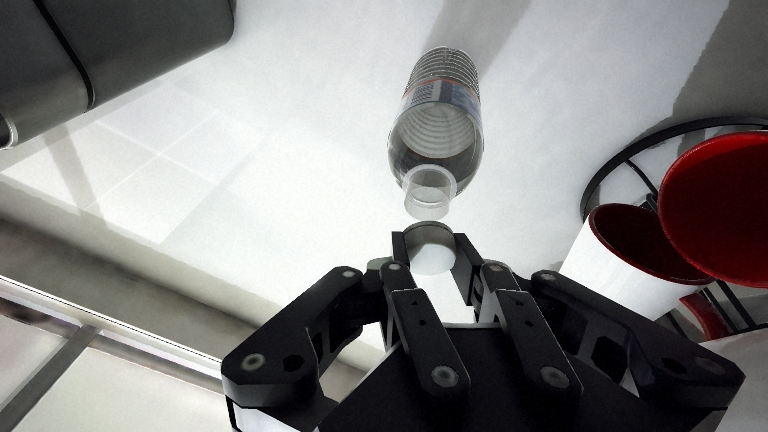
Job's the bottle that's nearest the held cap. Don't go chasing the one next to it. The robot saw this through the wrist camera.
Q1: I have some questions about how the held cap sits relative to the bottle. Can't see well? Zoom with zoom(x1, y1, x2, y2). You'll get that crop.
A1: zoom(360, 130, 510, 280)
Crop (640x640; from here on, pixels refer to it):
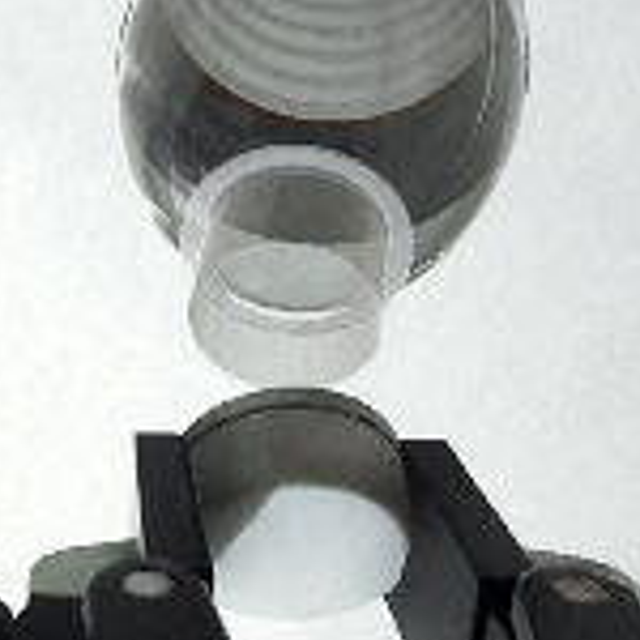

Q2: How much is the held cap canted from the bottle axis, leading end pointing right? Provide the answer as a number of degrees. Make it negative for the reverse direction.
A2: -10

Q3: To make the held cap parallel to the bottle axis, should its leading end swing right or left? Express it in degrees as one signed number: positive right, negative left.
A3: 10

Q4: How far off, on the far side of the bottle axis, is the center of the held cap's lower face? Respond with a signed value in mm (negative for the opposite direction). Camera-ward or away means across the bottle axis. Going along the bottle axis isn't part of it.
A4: 14.9

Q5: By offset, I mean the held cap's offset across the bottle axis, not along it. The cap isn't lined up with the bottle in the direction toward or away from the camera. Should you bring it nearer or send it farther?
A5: Nearer

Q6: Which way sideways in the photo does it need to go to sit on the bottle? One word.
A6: left

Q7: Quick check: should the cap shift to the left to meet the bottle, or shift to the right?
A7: It should shift to the left.

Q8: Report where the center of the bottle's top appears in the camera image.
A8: x=294, y=250

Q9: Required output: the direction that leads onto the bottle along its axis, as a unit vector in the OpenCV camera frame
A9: [0.19, -0.67, 0.72]

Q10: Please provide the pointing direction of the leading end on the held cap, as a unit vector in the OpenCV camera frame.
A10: [0.02, -0.68, 0.73]

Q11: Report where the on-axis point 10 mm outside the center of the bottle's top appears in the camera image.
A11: x=287, y=296

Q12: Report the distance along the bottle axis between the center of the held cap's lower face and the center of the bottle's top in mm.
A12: 27.1 mm

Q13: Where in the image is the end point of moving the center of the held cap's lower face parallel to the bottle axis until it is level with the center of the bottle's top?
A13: x=301, y=333
